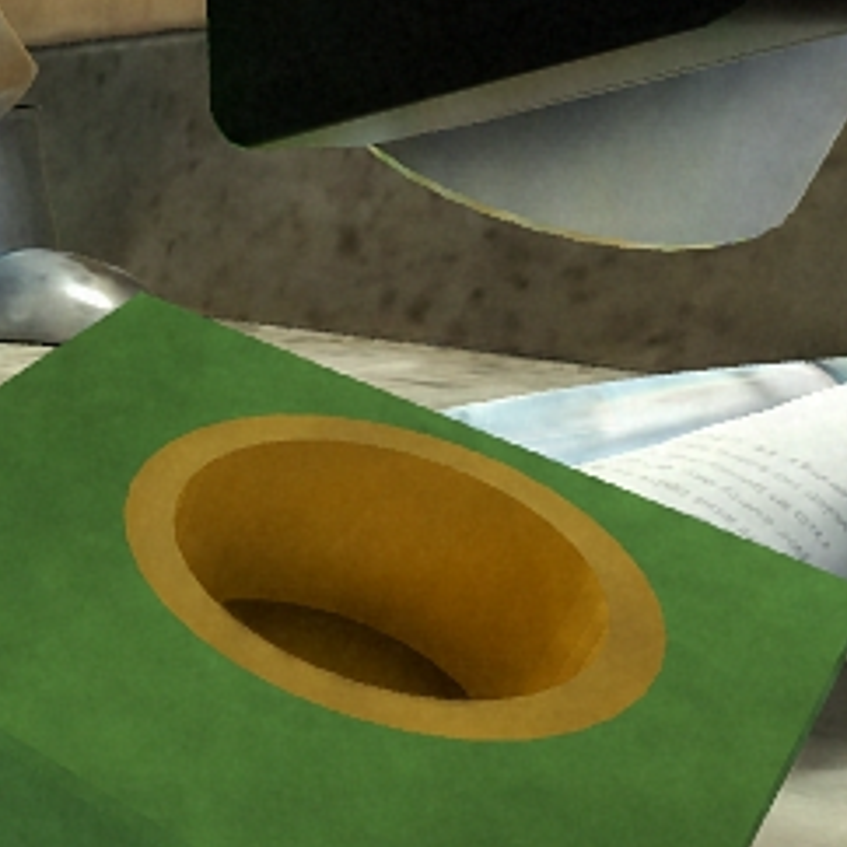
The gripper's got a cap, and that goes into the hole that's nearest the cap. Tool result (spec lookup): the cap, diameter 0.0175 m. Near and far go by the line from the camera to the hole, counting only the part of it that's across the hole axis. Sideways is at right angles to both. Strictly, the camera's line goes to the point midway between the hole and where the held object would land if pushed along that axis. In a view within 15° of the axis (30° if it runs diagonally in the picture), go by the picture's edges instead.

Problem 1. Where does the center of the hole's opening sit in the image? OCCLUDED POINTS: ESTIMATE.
[384, 556]

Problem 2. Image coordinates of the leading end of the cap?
[547, 140]

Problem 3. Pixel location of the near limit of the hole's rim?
[331, 673]

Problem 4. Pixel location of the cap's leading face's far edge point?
[582, 68]

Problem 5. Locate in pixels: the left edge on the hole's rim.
[180, 484]

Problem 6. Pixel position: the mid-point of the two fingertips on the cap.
[776, 76]

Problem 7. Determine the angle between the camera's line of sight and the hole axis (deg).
57 degrees

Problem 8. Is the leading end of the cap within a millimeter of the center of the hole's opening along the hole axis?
No

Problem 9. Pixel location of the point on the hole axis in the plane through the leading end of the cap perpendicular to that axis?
[587, 120]

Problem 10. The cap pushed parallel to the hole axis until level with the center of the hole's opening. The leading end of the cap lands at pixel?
[347, 582]

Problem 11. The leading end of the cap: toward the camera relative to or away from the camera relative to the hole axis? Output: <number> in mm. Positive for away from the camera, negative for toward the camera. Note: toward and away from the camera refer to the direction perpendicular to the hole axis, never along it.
-3

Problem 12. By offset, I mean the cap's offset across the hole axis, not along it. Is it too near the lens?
Yes

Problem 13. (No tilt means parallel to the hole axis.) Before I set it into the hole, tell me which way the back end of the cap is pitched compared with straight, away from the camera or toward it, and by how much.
Toward the camera by 2°

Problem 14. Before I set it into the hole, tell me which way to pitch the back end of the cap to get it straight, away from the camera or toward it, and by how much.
Away from the camera by 2°
